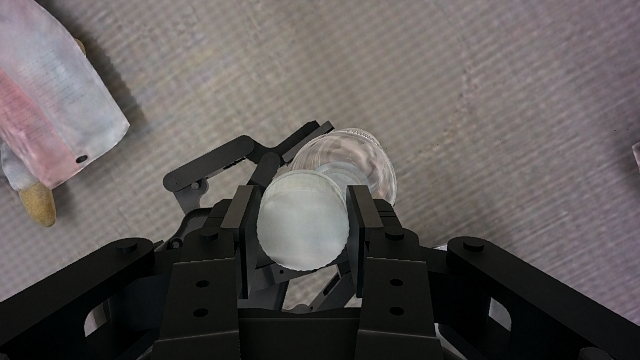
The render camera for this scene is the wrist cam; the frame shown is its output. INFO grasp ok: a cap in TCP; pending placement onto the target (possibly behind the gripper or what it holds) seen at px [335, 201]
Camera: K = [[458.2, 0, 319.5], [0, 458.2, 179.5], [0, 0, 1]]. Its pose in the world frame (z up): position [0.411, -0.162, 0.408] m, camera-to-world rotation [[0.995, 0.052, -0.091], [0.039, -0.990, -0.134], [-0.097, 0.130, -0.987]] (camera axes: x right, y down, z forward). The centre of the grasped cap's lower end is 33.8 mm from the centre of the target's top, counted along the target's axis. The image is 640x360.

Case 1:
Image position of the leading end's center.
(303, 211)
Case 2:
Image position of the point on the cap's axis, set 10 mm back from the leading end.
(302, 222)
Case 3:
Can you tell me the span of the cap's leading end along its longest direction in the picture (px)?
86
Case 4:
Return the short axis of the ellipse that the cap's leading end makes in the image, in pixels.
80
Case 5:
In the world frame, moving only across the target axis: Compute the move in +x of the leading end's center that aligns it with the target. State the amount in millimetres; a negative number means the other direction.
9
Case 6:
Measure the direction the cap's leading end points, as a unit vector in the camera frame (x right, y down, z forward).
[-0.01, -0.33, 0.94]
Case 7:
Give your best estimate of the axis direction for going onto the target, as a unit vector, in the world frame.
[0.00, 0.00, -1.00]
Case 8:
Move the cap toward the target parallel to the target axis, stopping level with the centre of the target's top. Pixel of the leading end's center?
(313, 195)
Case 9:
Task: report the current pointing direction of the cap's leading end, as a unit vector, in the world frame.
[-0.11, 0.20, -0.97]
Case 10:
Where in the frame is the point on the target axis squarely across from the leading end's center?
(328, 218)
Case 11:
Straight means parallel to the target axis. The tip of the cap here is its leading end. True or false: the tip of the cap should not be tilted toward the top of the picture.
True
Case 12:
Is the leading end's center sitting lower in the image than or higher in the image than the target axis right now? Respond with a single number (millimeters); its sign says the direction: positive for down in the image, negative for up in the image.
-3
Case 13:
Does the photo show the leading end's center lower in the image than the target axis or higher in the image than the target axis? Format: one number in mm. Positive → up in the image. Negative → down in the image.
3
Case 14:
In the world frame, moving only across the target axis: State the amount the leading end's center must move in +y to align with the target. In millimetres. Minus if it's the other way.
-2
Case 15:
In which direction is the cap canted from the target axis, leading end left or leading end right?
left
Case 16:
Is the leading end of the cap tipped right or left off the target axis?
left
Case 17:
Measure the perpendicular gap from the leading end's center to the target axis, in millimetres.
9
